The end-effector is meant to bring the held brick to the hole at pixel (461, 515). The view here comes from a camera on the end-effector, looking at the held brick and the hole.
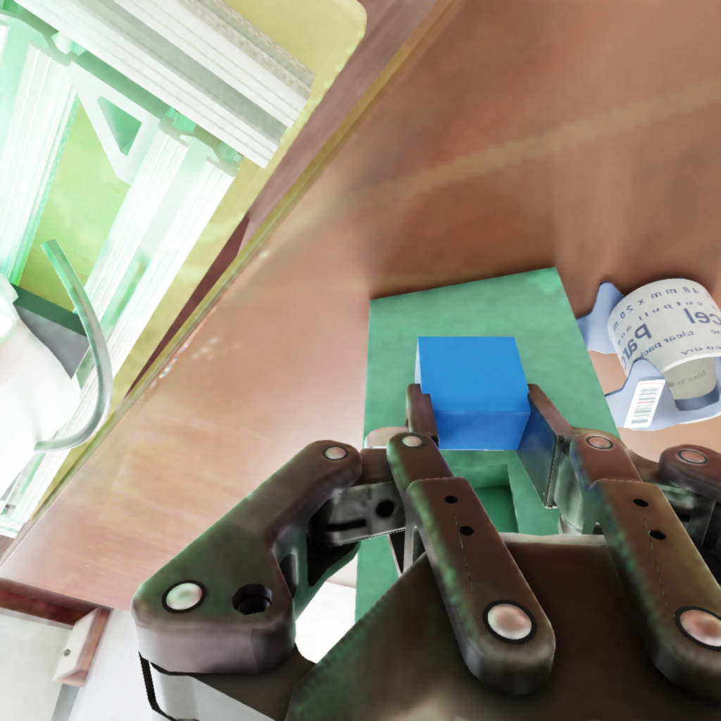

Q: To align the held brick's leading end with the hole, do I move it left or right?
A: left

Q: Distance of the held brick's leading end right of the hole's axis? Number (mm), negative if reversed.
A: 7.8

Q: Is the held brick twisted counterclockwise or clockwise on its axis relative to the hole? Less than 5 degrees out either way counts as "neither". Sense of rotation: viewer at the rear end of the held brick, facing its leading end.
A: neither

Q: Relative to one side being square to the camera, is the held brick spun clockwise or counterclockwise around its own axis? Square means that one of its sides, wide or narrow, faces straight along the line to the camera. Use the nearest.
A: counterclockwise

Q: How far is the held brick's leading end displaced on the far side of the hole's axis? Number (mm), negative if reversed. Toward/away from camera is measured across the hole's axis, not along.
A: 22.8

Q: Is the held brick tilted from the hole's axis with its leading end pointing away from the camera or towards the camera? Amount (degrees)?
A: 0.9 degrees away

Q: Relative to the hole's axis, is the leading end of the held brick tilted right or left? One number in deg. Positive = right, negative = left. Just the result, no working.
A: -13.8

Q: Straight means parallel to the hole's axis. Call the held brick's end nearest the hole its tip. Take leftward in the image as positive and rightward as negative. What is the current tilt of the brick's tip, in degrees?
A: 13.8°

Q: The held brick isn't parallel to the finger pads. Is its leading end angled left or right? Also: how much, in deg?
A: 0.5 degrees right
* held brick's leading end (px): (462, 419)
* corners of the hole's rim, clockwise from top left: (407, 474), (507, 463), (526, 564), (409, 572)
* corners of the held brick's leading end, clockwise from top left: (420, 388), (496, 389), (510, 453), (424, 451)
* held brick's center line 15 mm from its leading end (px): (468, 389)
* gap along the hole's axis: 22.6 mm
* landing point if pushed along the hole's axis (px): (470, 456)
